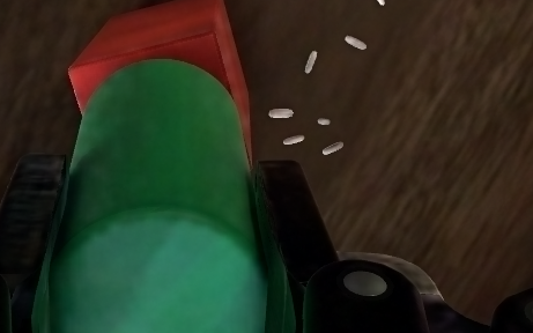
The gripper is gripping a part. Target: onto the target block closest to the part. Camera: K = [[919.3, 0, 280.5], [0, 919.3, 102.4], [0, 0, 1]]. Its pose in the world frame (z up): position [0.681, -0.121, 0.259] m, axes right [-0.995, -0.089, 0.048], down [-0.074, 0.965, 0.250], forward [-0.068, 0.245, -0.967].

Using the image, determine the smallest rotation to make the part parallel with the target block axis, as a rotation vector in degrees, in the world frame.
[6, 5, 0]
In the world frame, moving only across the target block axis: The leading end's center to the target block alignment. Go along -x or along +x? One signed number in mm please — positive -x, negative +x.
-0.5
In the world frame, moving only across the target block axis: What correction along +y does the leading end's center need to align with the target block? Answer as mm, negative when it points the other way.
-0.1
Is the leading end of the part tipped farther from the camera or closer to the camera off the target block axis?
closer
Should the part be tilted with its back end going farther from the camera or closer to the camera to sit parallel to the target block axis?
closer
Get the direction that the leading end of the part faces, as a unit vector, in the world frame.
[0.08, -0.11, -0.99]
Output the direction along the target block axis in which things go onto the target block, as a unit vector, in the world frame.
[0.00, 0.00, -1.00]
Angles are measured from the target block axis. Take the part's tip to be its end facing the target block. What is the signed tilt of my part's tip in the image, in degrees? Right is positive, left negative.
-6°
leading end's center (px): [161, 130]
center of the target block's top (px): [161, 121]
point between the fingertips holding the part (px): [159, 213]
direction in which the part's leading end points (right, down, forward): [-0.12, -0.36, 0.93]
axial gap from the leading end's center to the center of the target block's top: 5.8 mm
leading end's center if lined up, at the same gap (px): [159, 129]
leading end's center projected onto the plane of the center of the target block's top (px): [164, 122]
